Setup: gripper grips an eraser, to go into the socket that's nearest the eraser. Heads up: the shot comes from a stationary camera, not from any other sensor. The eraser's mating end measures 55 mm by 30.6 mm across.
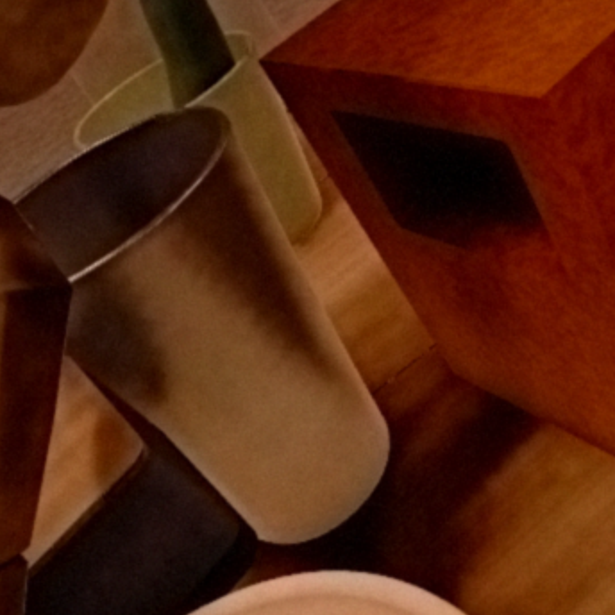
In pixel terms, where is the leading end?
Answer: x=157, y=438
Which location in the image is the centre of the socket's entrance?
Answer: x=442, y=191
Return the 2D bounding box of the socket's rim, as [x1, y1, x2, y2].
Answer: [328, 108, 573, 286]
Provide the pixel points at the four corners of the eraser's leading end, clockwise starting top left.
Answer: x=61, y=347, x=164, y=431, x=268, y=542, x=149, y=447
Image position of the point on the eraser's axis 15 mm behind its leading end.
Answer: x=95, y=502
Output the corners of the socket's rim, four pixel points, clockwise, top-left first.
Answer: x=328, y=108, x=505, y=141, x=573, y=286, x=398, y=227
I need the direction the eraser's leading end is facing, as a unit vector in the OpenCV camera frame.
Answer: [0.63, -0.71, 0.32]
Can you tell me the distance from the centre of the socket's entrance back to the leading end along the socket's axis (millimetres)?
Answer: 72
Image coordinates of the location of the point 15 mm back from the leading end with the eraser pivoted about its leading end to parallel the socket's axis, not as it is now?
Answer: x=90, y=498
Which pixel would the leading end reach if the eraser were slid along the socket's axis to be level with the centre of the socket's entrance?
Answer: x=421, y=199
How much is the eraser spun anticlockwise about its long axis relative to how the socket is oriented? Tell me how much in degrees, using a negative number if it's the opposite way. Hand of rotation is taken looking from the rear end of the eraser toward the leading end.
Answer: 1
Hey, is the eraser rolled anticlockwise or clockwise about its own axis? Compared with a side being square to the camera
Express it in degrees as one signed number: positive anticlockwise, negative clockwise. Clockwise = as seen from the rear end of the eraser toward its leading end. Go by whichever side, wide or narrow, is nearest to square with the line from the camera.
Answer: -30
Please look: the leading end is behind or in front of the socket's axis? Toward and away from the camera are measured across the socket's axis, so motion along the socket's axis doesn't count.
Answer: behind
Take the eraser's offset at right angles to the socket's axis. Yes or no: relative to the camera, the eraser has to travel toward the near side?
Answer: Yes
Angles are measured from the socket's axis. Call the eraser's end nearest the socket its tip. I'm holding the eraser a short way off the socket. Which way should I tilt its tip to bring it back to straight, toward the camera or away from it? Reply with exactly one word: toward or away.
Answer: away
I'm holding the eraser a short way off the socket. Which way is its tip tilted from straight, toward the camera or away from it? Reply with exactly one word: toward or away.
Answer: toward
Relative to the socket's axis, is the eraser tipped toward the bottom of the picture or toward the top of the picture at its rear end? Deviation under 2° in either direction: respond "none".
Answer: down
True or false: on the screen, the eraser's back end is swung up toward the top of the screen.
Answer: False
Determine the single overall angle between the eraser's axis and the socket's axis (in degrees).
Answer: 5
